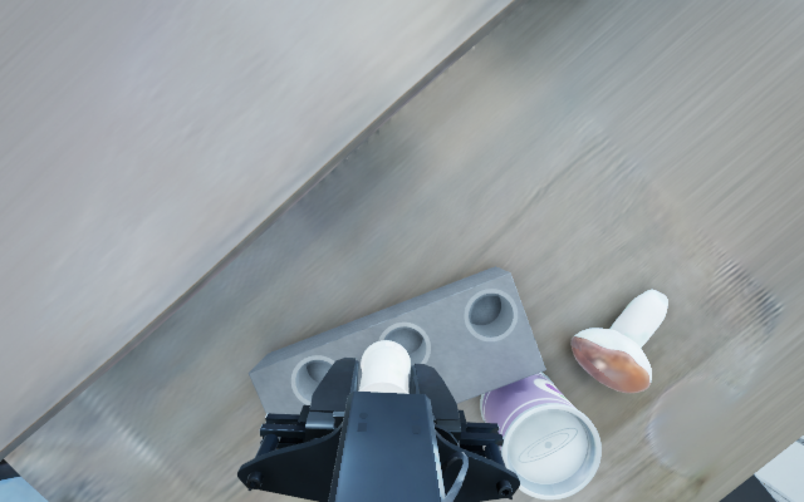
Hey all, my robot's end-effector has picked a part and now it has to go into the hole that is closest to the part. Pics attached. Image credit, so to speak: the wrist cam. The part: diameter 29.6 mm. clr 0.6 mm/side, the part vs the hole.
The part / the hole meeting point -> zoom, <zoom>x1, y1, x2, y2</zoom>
<zoom>330, 280, 460, 410</zoom>
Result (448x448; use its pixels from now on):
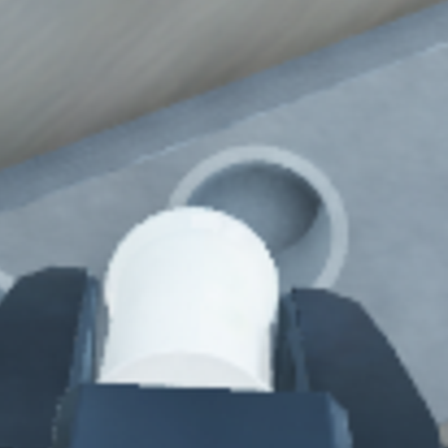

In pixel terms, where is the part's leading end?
(192, 287)

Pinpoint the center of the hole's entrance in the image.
(255, 235)

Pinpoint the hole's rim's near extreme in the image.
(256, 160)

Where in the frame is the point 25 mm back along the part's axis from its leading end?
(187, 362)

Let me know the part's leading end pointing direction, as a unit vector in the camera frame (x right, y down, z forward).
[-0.01, -0.15, 0.99]

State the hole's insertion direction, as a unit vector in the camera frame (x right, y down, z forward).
[-0.01, -0.08, 1.00]

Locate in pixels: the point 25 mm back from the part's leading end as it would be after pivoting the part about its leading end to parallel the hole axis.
(186, 350)

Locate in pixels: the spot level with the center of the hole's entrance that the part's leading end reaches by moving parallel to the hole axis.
(197, 228)

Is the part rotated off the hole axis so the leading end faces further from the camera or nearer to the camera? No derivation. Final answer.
Nearer

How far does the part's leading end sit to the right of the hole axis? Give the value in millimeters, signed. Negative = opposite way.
-11.5

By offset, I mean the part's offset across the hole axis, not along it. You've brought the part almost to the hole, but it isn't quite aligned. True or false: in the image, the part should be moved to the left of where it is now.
False
